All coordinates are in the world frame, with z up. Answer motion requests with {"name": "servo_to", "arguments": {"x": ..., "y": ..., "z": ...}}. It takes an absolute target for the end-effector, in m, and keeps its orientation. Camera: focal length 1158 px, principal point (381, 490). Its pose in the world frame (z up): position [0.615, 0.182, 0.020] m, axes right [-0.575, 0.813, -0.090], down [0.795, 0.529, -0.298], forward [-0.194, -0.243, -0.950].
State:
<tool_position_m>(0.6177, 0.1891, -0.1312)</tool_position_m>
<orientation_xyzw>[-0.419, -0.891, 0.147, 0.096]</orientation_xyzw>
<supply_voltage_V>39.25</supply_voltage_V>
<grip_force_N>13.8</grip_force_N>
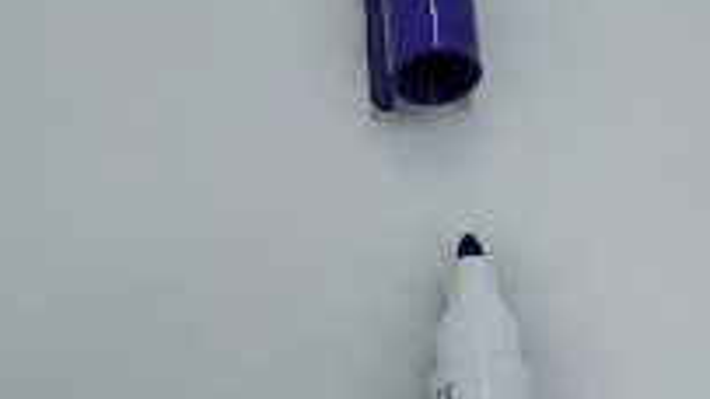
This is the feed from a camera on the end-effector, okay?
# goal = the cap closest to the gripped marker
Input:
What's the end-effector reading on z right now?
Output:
-0.1312 m
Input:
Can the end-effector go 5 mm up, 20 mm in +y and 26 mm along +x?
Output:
{"name": "servo_to", "arguments": {"x": 0.6437, "y": 0.2091, "z": -0.1262}}
